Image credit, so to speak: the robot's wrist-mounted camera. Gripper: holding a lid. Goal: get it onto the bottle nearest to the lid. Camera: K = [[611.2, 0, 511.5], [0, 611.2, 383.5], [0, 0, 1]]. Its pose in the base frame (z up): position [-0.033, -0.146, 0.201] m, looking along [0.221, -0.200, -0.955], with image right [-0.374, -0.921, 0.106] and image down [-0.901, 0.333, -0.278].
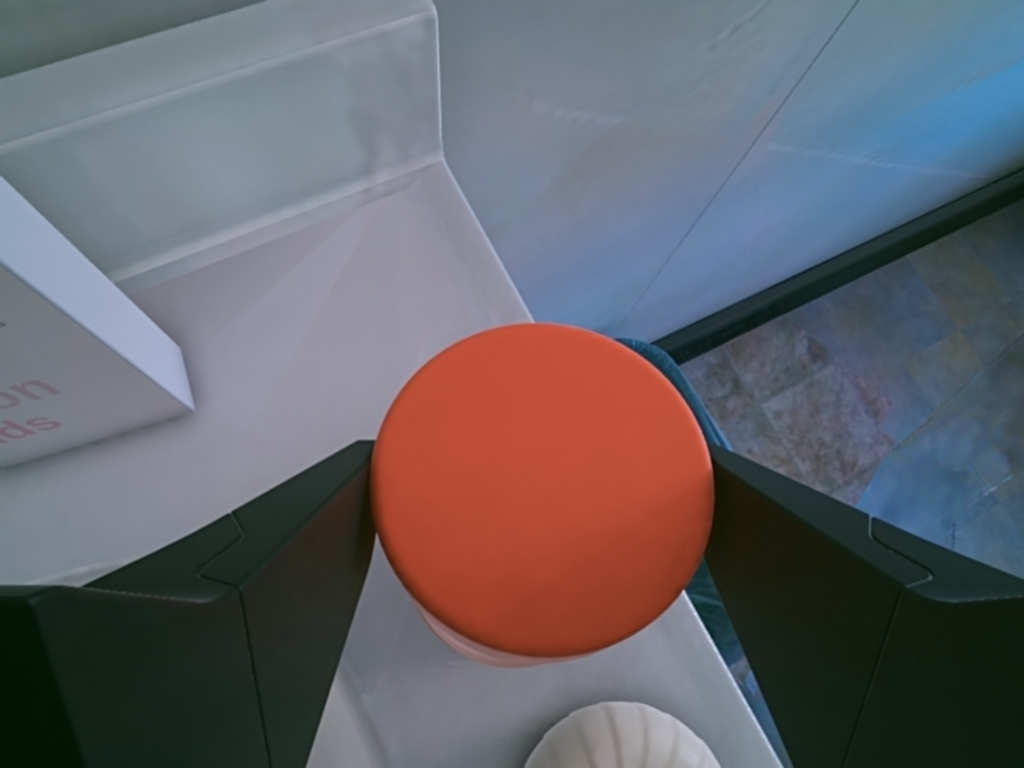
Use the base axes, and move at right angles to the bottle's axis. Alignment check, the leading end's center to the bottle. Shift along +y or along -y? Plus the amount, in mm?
+y, 3.8 mm
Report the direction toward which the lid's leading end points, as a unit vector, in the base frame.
[-0.19, 0.00, -0.98]
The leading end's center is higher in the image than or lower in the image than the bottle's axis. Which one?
Higher
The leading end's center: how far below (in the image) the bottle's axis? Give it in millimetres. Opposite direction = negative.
-9.5
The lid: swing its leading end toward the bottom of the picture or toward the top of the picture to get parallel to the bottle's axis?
Up
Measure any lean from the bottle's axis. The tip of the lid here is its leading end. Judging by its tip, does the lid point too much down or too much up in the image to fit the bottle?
down
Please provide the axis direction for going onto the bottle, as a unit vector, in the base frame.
[0.00, 0.00, -1.00]
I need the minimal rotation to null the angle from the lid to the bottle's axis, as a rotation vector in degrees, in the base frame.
[0, -11, 0]
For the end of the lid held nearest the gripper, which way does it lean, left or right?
left
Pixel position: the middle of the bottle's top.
(515, 553)
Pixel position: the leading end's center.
(535, 497)
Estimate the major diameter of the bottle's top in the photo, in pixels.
220 px
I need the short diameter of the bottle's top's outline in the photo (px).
207 px
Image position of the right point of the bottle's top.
(619, 553)
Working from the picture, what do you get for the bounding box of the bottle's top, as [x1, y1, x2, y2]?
[408, 449, 617, 668]
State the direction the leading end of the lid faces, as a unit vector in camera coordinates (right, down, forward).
[-0.04, 0.44, 0.90]
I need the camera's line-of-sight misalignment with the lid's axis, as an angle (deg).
16 degrees
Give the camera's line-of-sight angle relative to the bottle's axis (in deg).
6 degrees
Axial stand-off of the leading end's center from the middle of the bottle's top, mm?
Can't tell exactly from nearly end-on: roughly 25 to 41 mm. A side view would help.
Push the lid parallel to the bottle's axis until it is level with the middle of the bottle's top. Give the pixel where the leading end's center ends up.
(516, 511)
